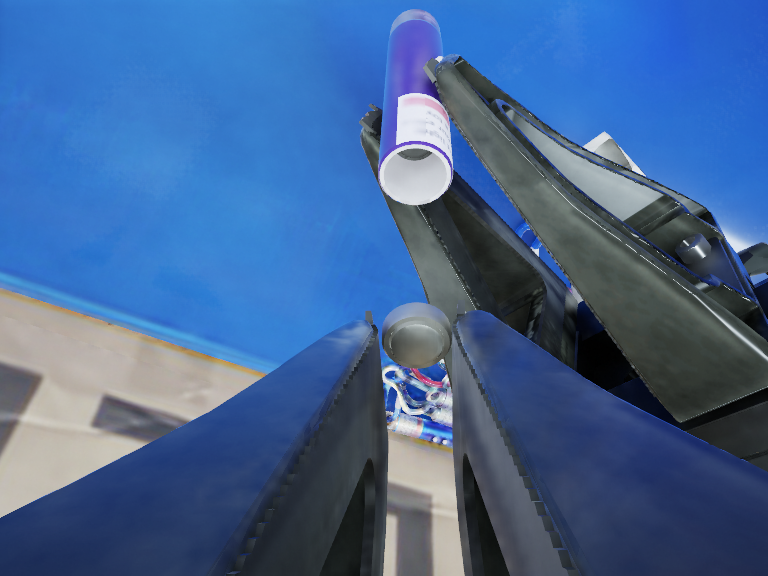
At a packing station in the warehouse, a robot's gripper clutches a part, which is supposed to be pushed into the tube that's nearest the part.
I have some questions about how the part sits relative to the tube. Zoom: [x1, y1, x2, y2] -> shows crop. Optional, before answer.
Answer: [230, 20, 600, 390]
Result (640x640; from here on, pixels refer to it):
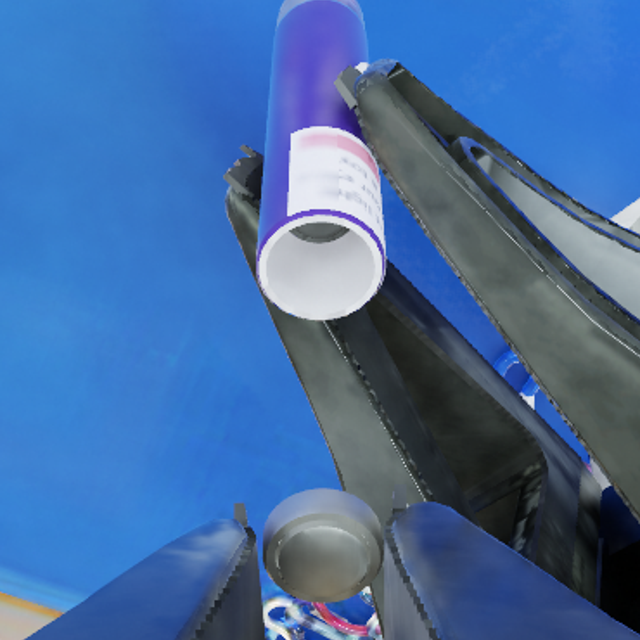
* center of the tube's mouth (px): [320, 269]
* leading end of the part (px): [322, 534]
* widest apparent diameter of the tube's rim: 109 px
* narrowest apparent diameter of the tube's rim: 93 px
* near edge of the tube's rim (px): [319, 220]
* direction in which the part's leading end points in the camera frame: [0.03, -0.54, 0.84]
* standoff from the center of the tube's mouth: 35.2 mm
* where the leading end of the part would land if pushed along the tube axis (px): [317, 271]

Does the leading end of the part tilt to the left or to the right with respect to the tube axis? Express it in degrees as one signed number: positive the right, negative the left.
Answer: 0

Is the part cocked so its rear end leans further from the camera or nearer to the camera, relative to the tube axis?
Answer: nearer

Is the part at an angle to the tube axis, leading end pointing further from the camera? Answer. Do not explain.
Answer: yes
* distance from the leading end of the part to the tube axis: 0.4 mm
